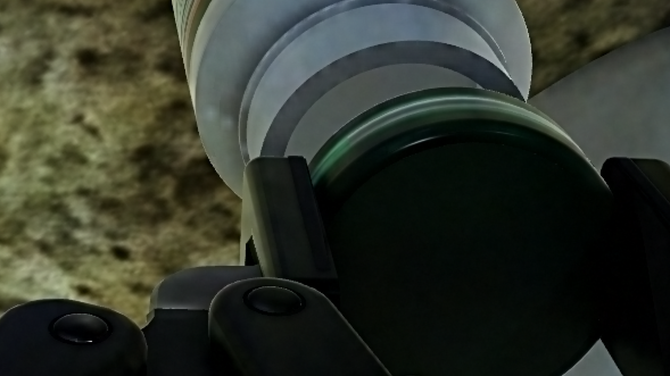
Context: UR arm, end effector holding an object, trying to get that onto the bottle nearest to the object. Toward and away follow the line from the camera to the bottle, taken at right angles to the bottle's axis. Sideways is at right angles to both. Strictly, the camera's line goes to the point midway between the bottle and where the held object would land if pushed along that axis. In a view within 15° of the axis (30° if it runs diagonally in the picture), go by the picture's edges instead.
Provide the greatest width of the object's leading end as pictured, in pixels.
314
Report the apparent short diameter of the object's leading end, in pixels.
272
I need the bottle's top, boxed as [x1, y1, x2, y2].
[257, 41, 535, 277]
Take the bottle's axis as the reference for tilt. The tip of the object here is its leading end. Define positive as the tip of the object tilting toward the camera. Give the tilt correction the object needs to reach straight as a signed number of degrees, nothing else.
9.5
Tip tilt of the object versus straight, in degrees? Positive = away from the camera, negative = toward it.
+9.5°
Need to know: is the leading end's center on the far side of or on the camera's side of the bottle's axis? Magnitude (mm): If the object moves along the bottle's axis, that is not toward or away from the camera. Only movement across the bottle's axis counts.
4 mm to the far side
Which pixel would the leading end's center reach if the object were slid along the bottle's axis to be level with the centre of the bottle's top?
(418, 184)
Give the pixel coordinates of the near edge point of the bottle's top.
(344, 54)
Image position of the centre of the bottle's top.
(395, 166)
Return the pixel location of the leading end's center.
(440, 230)
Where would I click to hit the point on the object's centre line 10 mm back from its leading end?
(455, 264)
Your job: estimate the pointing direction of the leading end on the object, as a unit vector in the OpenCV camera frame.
[0.05, -0.40, 0.92]
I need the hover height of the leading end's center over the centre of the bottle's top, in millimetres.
12
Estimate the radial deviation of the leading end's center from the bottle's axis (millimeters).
5
